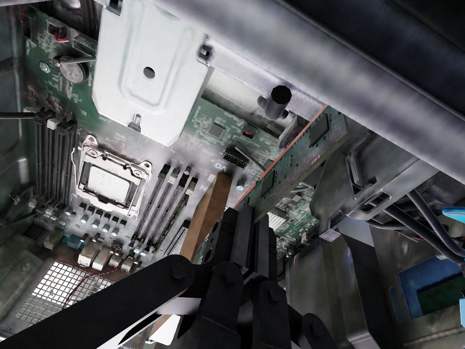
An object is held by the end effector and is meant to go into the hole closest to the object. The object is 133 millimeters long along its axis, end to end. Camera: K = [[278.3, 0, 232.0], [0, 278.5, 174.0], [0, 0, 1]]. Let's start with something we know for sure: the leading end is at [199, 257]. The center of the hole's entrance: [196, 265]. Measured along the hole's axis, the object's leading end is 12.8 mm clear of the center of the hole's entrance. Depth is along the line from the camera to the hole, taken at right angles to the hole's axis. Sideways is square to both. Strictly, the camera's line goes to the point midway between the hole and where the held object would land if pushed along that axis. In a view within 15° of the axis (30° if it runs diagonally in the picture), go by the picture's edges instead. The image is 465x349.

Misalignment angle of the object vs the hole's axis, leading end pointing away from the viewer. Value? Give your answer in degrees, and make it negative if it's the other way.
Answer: +1
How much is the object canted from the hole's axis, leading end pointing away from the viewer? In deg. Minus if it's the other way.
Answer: +1
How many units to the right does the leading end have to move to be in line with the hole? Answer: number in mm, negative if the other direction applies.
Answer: +1.8
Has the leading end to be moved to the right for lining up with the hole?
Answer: yes
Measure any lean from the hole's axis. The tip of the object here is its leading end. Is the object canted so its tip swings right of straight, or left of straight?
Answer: Left
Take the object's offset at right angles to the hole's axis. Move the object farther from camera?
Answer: Yes
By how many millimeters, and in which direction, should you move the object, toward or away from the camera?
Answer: 1.9 mm away from the camera
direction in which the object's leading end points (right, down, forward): [-0.46, 0.59, 0.66]
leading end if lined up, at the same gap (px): [203, 257]
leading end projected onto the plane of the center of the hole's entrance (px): [193, 265]
